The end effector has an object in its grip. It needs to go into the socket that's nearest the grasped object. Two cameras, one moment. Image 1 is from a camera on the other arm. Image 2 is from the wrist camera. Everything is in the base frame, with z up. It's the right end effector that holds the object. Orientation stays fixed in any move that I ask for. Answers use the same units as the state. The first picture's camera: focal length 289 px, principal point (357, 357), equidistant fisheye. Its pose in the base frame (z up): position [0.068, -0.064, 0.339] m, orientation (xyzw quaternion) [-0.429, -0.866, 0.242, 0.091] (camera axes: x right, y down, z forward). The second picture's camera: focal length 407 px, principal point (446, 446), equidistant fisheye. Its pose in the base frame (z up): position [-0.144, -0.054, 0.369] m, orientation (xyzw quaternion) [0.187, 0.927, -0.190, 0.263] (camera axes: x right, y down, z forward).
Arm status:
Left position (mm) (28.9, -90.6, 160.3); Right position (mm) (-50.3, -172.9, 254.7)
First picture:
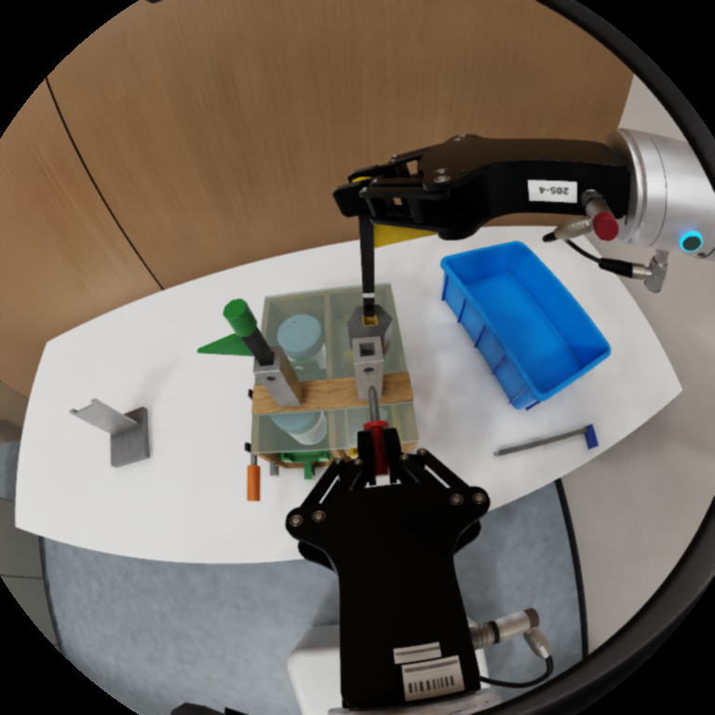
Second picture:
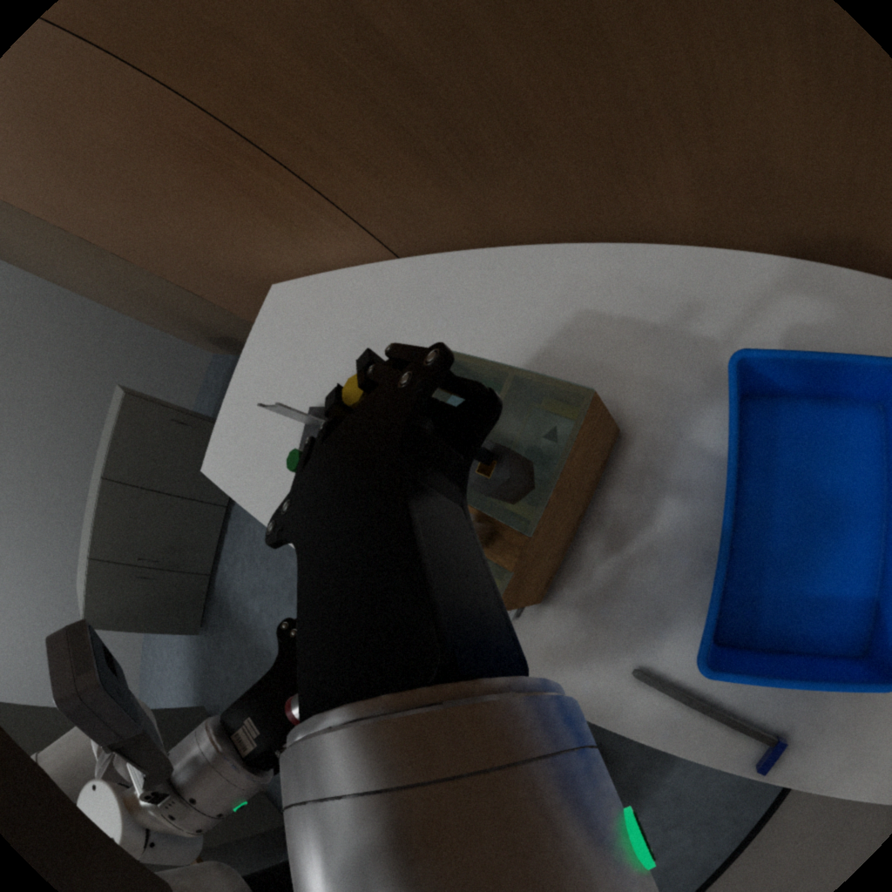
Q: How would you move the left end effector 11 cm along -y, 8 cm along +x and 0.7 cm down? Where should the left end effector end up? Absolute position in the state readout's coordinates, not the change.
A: (108.9, -200.6, 153.3)
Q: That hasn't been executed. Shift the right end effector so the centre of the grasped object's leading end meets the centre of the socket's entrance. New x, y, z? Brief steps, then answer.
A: Now at (-50.3, -172.9, 254.7)
Move by (4.4, 4.0, -0.8)
x: -50.3 + 4.4 = -45.9
y: -172.9 + 4.0 = -168.9
z: 254.7 - 0.8 = 253.9
So: (-45.9, -168.9, 253.9)
